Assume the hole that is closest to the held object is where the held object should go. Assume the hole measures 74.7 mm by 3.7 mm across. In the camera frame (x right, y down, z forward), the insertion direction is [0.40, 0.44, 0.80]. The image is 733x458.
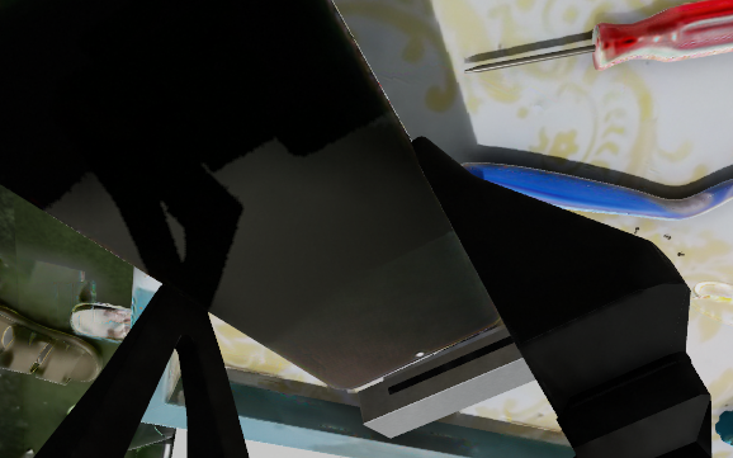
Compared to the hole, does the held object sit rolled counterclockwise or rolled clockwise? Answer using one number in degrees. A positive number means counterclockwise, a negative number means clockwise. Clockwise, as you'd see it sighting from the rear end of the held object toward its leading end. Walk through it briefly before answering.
Across its leading end, its midline runs from (354, 388) to (496, 323)
Matched to the hole, that would run from (354, 386) to (497, 325)
So it's rolled about 2° counterclockwise
Final answer: +2
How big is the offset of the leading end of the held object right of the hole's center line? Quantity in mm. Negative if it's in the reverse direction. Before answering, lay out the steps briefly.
Leading end at (423, 356), hole at (463, 360)
Gap along the axis ≈ 31.5 mm
Pushed straight in, it lands at (451, 381)
Its miss has a component of 13.1 px left
Scale that way ≈ 2.19 px/mm
Offset = 13.1 / 2.19 = 6.0 mm
Final answer: -6.0
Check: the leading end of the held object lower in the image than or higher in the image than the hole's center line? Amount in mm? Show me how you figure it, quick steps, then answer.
Leading end at (423, 356), hole at (463, 360)
Gap along the axis ≈ 31.5 mm
Pushed straight in, it lands at (451, 381)
Its miss has a component of 19.4 px down in the image
Scale that way ≈ 2.17 px/mm
Offset = 19.4 / 2.17 = 8.9 mm
Final answer: 8.9 mm lower
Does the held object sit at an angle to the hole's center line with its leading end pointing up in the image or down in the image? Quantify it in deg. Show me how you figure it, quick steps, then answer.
Leading end at (423, 356)
50 mm back along its center line: (364, 298)
If it were straight, that would be at (363, 301)
The difference has a component of 3.2 px up in the image
At about 2.84 px/mm, that's 3.2 / 2.84 = 1.1 mm
Its rear end leans asin(1.1 / 50) = 1° that way, so its leading end points down in the image
Final answer: 1° down
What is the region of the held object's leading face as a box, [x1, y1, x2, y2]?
[354, 320, 497, 390]
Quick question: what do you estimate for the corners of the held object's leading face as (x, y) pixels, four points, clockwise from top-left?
(354, 385), (495, 320), (497, 325), (355, 390)
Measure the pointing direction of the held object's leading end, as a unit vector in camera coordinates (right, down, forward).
[0.39, 0.47, 0.79]
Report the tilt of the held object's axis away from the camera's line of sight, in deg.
31
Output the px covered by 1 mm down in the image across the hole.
2.1
